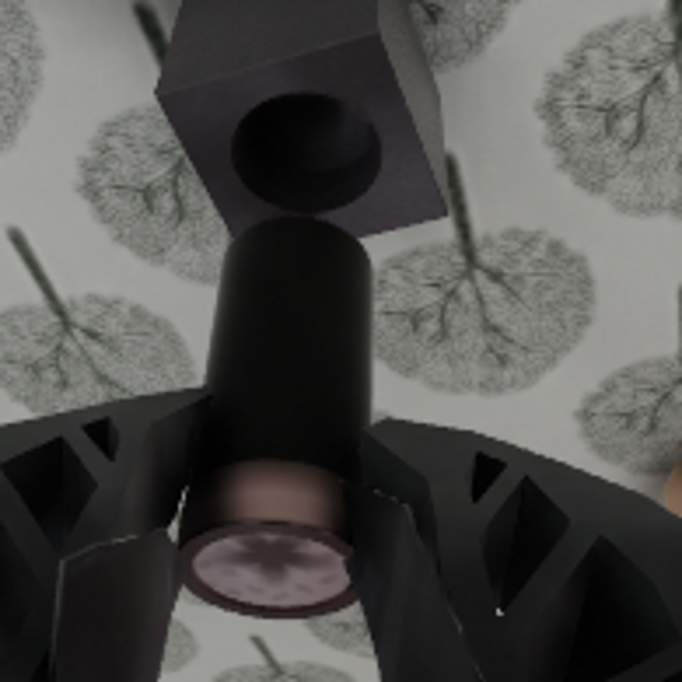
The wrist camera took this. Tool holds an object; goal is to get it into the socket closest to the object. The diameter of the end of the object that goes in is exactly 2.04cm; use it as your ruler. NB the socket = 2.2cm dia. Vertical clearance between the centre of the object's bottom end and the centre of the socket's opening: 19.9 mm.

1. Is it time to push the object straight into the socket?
No. Move the object 4.6 mm towards the camera. Then guide it straight in.
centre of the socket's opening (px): (306, 155)
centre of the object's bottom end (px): (297, 273)
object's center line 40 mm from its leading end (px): (276, 528)
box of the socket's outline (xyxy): [231, 92, 381, 212]
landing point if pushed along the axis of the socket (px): (305, 179)
